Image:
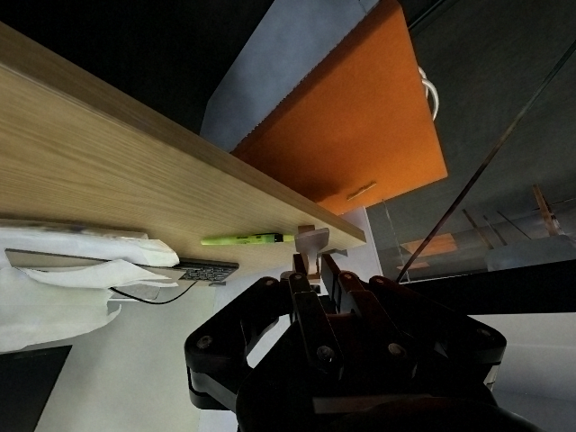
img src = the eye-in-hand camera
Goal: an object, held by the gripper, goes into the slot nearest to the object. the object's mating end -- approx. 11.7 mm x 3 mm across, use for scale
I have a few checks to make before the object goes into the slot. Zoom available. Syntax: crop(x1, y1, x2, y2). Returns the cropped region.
crop(260, 220, 360, 320)
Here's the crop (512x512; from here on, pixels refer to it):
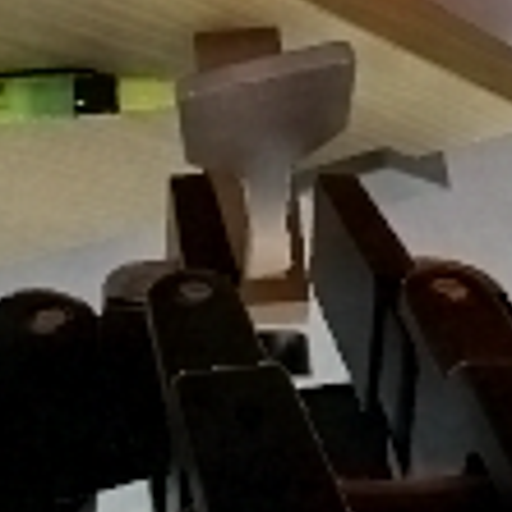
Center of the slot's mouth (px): (265, 271)
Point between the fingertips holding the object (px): (260, 223)
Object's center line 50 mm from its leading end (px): (267, 230)
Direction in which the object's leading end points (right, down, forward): [0.12, 0.43, 0.89]
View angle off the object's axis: 9 degrees
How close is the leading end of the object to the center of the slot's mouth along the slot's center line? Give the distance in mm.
Unclear when looking along the axis: about 0 to 26 mm. A side view would help.
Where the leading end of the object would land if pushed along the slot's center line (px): (268, 273)
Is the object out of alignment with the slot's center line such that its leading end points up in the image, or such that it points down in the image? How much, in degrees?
Up, 1 degree
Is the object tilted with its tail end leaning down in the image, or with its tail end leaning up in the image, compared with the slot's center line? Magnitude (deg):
Down, 1 degree
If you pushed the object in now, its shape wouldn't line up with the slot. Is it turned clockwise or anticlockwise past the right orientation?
It's turned anticlockwise past it.
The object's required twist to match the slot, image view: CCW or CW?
CW
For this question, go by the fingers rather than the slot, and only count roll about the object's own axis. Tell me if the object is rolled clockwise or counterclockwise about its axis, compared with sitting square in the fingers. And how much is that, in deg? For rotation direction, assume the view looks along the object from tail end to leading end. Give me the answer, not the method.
Counterclockwise, 11 degrees
